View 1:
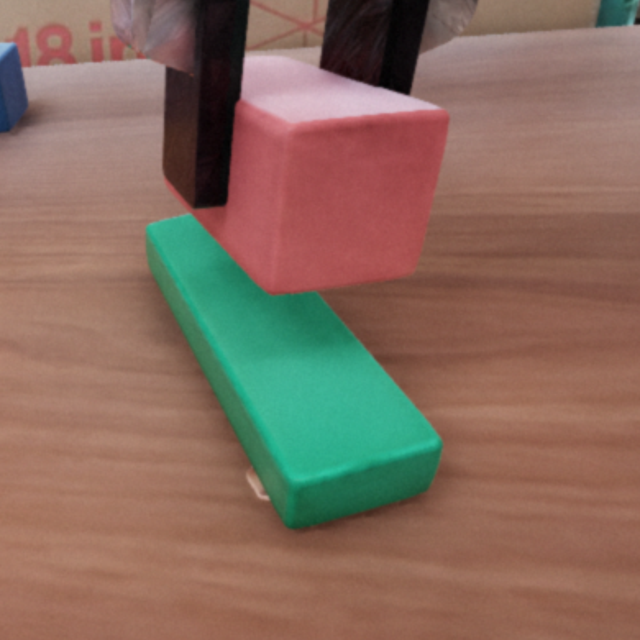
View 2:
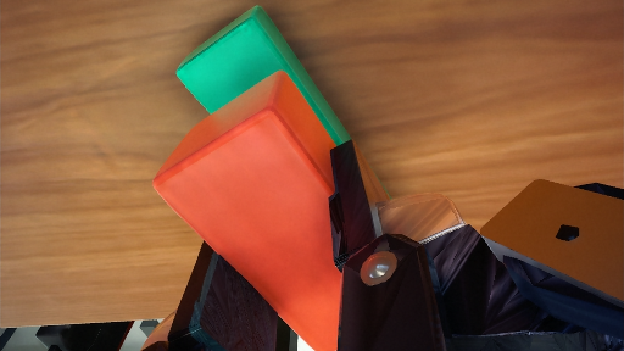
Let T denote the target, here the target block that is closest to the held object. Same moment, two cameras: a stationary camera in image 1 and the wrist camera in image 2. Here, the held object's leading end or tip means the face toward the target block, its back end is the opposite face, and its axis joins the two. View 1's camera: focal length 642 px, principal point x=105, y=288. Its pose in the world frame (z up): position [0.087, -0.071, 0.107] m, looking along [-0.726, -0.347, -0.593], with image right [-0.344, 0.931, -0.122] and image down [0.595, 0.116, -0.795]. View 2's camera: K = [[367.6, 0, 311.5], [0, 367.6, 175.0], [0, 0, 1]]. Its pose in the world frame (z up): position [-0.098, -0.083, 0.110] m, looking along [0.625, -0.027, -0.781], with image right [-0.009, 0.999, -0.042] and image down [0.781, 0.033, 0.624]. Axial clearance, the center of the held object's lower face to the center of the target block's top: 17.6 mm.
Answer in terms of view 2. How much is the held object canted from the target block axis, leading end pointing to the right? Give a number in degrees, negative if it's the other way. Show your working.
Leading end at x=303, y=186
20 mm back along its center line: x=301, y=231
If it were straight, that would be at x=297, y=241
The difference has a component of 2.1 px to the right
At about 4.32 px/mm, that's 2.1 / 4.32 = 0.5 mm
Its back end leans asin(0.5 / 20) = 1° that way, so its leading end points to the left
Answer: -1
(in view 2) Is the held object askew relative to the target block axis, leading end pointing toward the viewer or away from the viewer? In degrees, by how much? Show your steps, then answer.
Leading end at x=303, y=186
20 mm back along its center line: x=301, y=231
If it were straight, that would be at x=297, y=241
The difference has a component of 10.0 px toward the viewer
At about 2.91 px/mm, that's 10.0 / 2.91 = 3.4 mm
Its back end leans asin(3.4 / 20) = 10° that way, so its leading end points away from the viewer
Answer: 10° away
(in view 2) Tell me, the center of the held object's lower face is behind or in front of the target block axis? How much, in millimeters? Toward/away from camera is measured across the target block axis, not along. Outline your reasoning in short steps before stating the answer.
View 2: leading end at x=303, y=186, target block at x=304, y=164
View 1: leading end at x=268, y=224, target block at x=259, y=305
Let g be the gap along the axis, d the offset away from view 2's camera, and s the offset to the right in view 2
s ≈ 0.1 mm
In view 2 it looks 6.1 mm out along the axis: 0.6 g + 0.8 d = 6.1
In view 1 it looks 17.2 mm out along the axis: 0.78 g - 0.61 d - 0.14 s = 17.2
Solving: g = 17.7 mm, d = -5.6 mm
Answer: 5.6 mm in front
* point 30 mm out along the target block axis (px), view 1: x=262, y=185
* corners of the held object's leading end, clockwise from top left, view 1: x=161, y=186, x=269, y=175, x=419, y=279, x=267, y=300
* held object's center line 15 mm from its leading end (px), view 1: x=275, y=155
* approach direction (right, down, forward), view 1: [0.12, 0.80, 0.59]
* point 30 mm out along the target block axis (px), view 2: x=298, y=233
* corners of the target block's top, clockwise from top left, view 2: x=170, y=73, x=252, y=14, x=404, y=232, x=337, y=257
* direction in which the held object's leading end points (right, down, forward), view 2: [0.00, -0.48, 0.88]
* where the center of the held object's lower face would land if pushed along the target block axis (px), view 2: x=306, y=150
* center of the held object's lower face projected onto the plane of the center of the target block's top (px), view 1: x=266, y=290
